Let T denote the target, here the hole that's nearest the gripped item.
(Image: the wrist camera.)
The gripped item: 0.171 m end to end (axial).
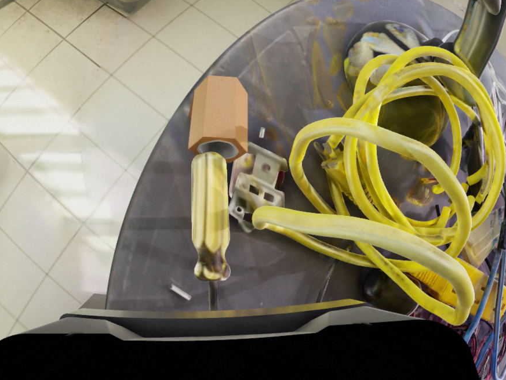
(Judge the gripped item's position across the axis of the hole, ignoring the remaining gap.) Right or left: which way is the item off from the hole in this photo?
It's off to the left.

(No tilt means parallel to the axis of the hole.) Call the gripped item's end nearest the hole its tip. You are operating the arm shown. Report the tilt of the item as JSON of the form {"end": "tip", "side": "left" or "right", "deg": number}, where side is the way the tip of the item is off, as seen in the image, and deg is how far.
{"end": "tip", "side": "left", "deg": 4}
